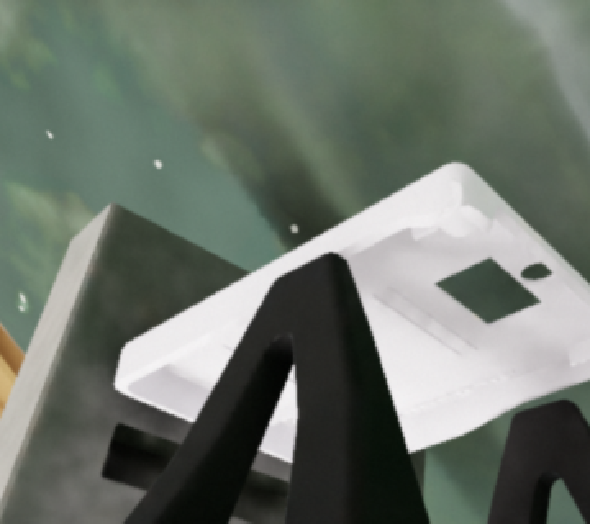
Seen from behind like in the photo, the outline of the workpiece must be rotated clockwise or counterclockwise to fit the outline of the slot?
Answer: clockwise
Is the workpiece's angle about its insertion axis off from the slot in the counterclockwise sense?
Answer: Yes.
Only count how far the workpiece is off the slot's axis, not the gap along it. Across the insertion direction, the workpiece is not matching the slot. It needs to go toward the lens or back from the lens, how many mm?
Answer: Back from the lens, 1 mm.
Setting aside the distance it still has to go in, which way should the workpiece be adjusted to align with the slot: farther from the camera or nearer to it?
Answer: Farther
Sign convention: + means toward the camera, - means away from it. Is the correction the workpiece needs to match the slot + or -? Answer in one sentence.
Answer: The correction is -.
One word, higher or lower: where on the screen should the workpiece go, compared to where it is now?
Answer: lower
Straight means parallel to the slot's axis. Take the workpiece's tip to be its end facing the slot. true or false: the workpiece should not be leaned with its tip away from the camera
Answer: false
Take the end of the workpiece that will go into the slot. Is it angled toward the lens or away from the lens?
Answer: Toward the lens
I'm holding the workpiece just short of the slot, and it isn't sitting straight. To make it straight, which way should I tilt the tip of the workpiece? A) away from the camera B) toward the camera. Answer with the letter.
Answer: A
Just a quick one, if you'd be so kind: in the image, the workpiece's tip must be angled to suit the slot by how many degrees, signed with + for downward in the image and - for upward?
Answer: -2°
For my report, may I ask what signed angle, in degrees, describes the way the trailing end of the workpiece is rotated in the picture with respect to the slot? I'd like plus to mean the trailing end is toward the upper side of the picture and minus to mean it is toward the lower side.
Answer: +2°
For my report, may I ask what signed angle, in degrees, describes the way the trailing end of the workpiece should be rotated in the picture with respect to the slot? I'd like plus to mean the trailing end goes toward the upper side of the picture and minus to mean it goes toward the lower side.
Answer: -2°
